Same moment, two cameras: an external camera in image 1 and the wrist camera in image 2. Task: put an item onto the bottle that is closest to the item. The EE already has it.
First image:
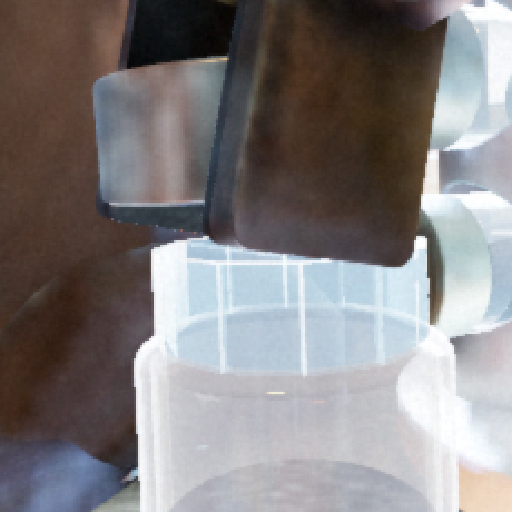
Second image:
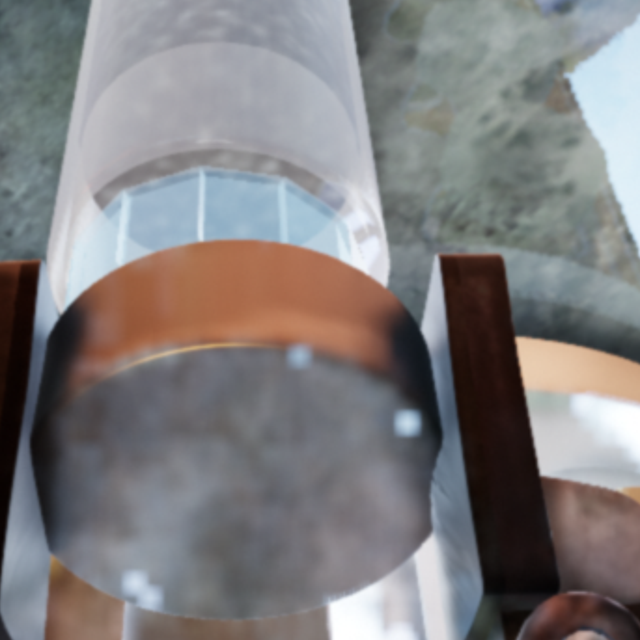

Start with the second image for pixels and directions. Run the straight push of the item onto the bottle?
No. Tilt the item's tail end 2.0 degrees to the far side, pivoting on its leading end. Shift the item 2 mm left and 2 mm to the far side. Then push it straight on.
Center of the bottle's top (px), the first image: (290, 243)
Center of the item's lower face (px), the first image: (265, 191)
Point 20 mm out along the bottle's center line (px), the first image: (284, 94)
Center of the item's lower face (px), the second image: (237, 389)
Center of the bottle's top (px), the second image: (219, 358)
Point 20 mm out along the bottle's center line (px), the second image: (218, 496)
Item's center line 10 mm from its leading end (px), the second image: (238, 458)
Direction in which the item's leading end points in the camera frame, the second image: [-0.06, -0.65, 0.76]
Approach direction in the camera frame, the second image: [-0.06, -0.67, 0.74]
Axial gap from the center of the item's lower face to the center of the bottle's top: 7 mm
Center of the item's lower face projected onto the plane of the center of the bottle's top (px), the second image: (237, 343)
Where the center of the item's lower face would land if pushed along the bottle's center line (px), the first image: (267, 244)
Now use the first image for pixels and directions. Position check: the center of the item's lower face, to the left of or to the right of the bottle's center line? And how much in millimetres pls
Left, 3 mm
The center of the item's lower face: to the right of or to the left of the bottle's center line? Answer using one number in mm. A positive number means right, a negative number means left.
-3
